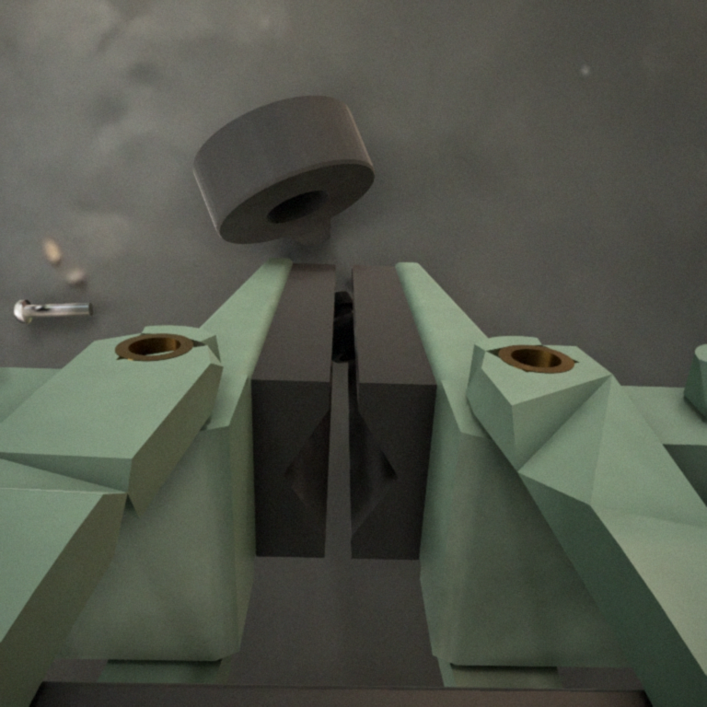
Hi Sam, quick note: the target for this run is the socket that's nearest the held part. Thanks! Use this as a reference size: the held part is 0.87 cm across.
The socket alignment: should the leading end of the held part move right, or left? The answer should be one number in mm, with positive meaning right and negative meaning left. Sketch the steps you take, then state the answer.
Leading end at (334, 295), socket at (298, 207)
Gap along the axis ≈ 16.7 mm
Pushed straight in, it lands at (300, 209)
Its miss has a component of 0.7 px right
Scale that way ≈ 5.62 px/mm
Offset = 0.7 / 5.62 = 0.1 mm
Answer: -0.1
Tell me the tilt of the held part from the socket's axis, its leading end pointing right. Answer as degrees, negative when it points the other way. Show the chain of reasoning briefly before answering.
Leading end at (334, 295)
10 mm back along its center line: (352, 346)
If it were straight, that would be at (355, 347)
The difference has a component of 3.0 px left
At about 5.72 px/mm, that's 3.0 / 5.72 = 0.5 mm
Its tail end leans asin(0.5 / 10) = 3° that way, so its leading end points right
Answer: 3
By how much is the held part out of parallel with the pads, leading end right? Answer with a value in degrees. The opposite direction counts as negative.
-19
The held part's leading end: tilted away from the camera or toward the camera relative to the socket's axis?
Away
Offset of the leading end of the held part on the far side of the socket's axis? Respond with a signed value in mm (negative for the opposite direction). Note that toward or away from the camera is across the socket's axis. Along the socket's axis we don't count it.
1.6
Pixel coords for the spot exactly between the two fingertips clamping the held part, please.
(341, 325)
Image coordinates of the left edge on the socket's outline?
(266, 220)
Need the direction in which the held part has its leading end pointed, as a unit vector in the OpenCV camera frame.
[-0.31, -0.91, 0.28]
